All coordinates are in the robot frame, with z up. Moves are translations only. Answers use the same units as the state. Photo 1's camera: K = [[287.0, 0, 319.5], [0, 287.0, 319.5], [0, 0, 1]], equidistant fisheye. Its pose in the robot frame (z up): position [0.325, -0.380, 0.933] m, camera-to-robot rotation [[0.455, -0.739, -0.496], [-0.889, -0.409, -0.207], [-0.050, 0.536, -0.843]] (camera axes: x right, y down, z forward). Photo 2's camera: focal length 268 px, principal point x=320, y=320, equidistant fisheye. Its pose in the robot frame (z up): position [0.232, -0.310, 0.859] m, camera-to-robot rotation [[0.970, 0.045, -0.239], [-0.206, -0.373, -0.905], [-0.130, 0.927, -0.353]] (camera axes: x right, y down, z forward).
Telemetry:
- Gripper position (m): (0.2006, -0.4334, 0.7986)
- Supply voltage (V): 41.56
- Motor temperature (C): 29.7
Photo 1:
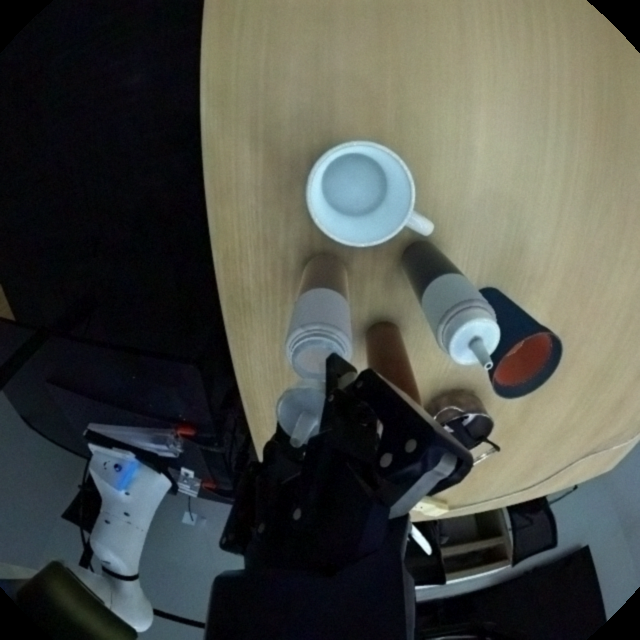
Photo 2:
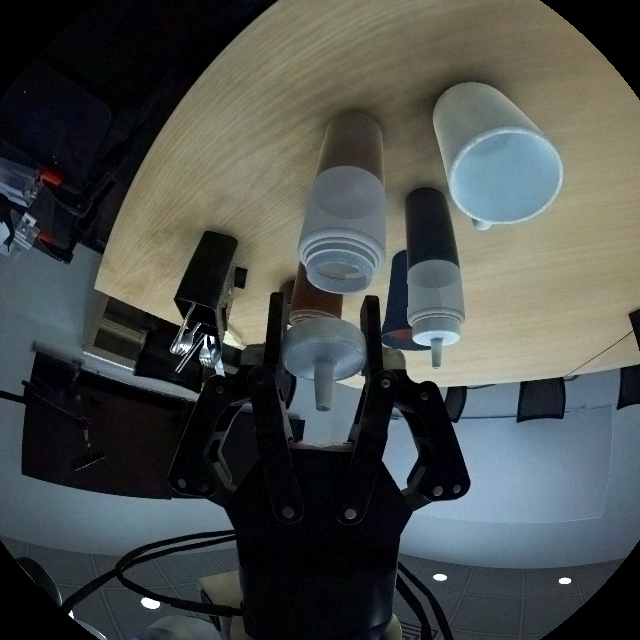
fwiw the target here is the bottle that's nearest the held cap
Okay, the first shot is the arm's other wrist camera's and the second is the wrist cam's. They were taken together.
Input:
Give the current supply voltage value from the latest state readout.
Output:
41.56 V
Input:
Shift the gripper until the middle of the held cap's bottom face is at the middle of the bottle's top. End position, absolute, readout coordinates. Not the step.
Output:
(0.2042, -0.4318, 0.7635)
